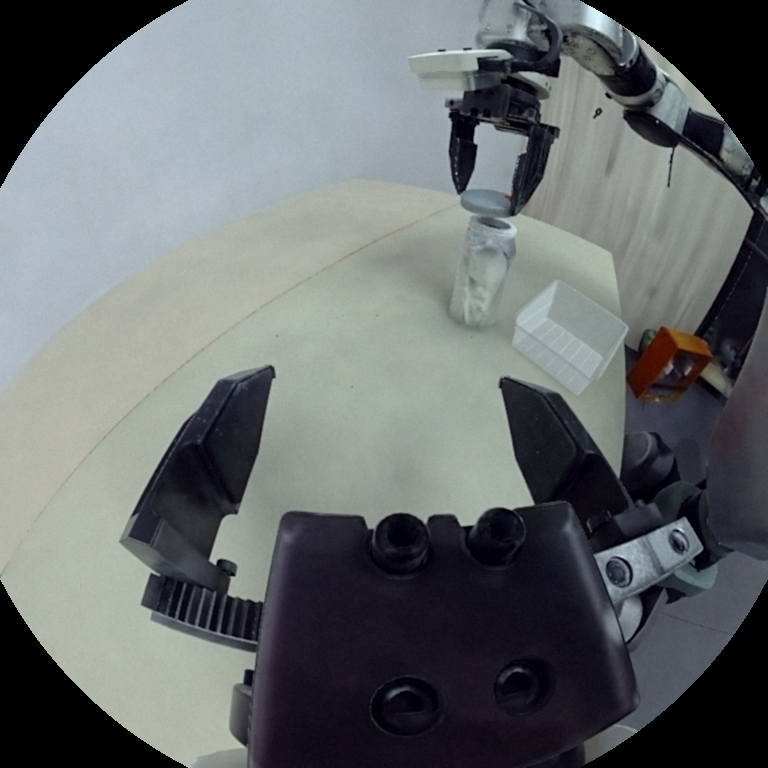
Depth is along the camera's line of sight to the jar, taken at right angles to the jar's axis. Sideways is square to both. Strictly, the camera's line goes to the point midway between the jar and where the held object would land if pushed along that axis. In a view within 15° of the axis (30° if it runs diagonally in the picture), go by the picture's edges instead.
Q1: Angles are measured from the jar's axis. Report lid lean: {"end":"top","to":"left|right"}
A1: {"end":"top","to":"left"}

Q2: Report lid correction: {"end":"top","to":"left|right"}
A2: {"end":"top","to":"right"}

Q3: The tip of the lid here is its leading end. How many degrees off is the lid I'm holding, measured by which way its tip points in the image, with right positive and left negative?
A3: 4°

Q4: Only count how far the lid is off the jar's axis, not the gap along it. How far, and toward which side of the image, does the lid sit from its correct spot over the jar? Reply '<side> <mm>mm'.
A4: left 6.1mm

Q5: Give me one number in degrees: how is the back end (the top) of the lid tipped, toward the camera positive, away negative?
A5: +8°

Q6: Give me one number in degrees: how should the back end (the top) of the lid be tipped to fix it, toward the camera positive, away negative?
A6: -8°
